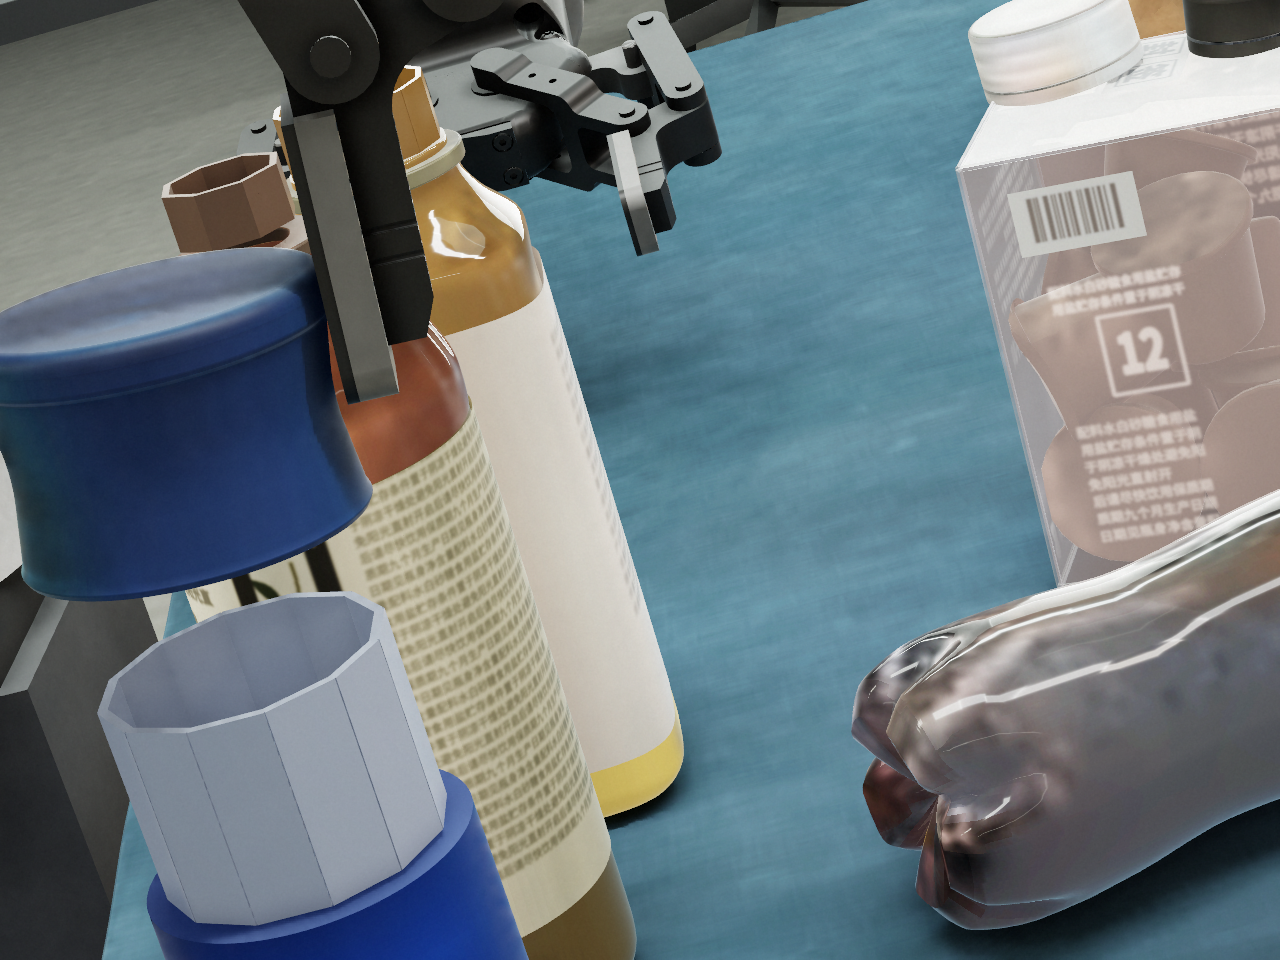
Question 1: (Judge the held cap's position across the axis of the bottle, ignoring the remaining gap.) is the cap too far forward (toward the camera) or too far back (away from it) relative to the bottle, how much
too far back, 3.4 mm
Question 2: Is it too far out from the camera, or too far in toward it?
Too far out from the camera, 3.4 mm.
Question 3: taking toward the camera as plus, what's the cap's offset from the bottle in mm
-3.4 mm
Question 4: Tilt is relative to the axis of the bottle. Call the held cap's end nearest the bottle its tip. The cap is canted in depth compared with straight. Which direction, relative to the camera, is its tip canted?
Toward the camera
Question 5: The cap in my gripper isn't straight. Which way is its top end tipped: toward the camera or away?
Away from the camera.
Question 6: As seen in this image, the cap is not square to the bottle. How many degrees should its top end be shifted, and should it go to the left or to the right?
5 degrees, to the left
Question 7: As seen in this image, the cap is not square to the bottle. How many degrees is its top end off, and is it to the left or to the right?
5 degrees, to the right
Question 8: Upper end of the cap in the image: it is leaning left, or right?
right
